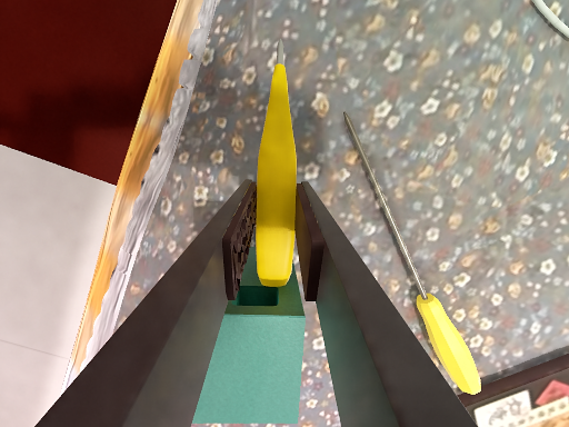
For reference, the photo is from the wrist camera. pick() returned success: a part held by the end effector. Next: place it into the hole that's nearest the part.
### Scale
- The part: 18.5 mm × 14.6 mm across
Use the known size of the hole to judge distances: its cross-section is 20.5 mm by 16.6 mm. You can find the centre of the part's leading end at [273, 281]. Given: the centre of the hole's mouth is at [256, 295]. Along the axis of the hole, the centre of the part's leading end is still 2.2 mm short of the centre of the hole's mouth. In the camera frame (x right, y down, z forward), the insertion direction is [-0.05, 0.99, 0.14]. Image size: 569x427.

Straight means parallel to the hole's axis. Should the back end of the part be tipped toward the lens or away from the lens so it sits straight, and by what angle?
Toward the lens, 2°

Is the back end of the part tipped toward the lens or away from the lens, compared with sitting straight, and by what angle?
Away from the lens, 2°

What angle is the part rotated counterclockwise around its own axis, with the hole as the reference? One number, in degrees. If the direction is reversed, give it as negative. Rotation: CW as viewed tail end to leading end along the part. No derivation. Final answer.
1

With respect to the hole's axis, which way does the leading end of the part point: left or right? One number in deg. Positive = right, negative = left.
1

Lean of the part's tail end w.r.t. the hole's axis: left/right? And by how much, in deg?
left, 1°

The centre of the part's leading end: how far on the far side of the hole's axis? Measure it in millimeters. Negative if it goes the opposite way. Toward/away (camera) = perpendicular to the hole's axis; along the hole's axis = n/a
9

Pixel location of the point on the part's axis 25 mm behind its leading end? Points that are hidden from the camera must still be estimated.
[275, 233]

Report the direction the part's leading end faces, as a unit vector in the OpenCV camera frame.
[-0.03, 0.99, 0.12]

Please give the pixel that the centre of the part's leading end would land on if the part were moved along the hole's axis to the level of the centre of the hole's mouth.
[273, 285]
